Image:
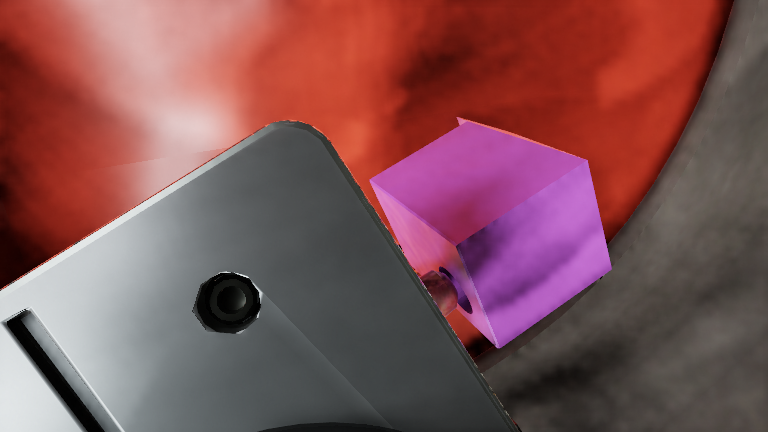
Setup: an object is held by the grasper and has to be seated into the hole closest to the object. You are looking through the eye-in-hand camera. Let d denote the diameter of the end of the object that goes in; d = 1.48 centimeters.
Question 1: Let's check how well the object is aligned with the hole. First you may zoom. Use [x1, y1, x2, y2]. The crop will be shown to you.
[390, 220, 500, 330]
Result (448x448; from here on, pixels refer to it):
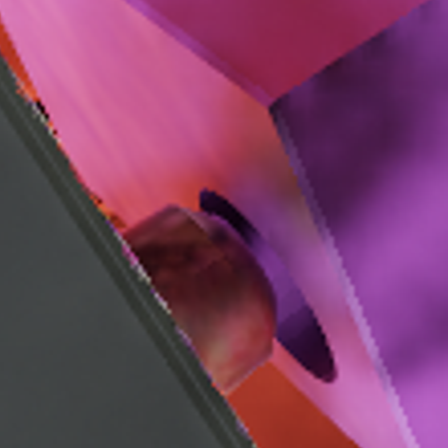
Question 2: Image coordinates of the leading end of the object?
(252, 258)
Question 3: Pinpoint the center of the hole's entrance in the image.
(266, 285)
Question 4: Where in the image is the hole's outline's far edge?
(245, 298)
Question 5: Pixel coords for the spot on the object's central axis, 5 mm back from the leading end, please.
(197, 295)
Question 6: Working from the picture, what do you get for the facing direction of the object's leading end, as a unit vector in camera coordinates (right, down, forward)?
[0.84, -0.52, 0.16]
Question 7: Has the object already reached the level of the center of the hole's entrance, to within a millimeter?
yes
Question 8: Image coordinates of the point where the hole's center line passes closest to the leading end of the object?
(264, 286)
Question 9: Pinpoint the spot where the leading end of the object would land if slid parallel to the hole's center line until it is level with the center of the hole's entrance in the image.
(254, 257)
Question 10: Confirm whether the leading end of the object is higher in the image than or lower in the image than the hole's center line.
higher
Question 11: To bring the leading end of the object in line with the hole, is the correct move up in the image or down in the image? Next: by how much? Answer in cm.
down, 0.22 cm
